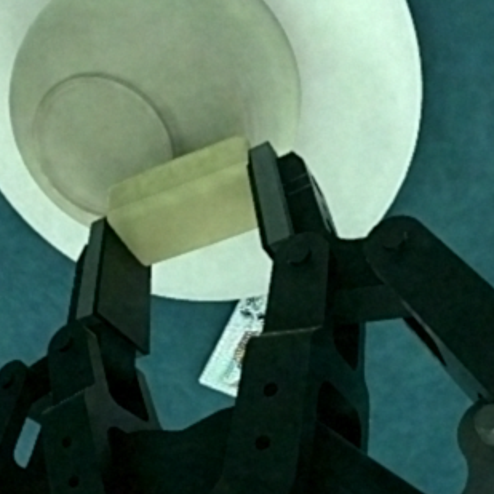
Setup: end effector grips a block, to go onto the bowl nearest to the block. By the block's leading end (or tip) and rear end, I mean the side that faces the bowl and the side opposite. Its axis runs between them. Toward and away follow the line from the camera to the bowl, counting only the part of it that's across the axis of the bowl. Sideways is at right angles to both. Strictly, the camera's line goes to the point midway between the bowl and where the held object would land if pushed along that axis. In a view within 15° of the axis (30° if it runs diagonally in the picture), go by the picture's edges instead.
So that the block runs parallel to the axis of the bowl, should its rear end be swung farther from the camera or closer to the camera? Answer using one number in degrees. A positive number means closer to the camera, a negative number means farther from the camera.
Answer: 1

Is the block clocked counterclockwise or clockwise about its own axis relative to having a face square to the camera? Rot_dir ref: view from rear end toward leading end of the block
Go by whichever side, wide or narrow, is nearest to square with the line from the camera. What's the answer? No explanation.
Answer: Counterclockwise

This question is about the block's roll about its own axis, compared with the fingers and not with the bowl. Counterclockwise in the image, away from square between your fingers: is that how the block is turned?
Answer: No

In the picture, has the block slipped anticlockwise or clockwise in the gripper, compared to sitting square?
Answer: clockwise

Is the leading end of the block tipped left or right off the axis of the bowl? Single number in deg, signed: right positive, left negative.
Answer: -24

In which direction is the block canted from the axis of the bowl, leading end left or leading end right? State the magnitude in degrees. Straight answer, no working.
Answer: 24 degrees left

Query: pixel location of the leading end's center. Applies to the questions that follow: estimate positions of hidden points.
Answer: (189, 184)

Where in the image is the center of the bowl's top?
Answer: (100, 150)

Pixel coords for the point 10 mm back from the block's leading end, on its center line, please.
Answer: (192, 209)

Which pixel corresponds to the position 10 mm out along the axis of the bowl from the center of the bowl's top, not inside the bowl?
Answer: (86, 164)

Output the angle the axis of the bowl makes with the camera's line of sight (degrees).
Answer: 36

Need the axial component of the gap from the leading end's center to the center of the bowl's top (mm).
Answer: 7.4

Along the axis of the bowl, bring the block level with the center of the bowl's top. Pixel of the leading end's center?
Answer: (196, 173)

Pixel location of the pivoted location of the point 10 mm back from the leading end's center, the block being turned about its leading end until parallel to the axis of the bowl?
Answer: (179, 201)
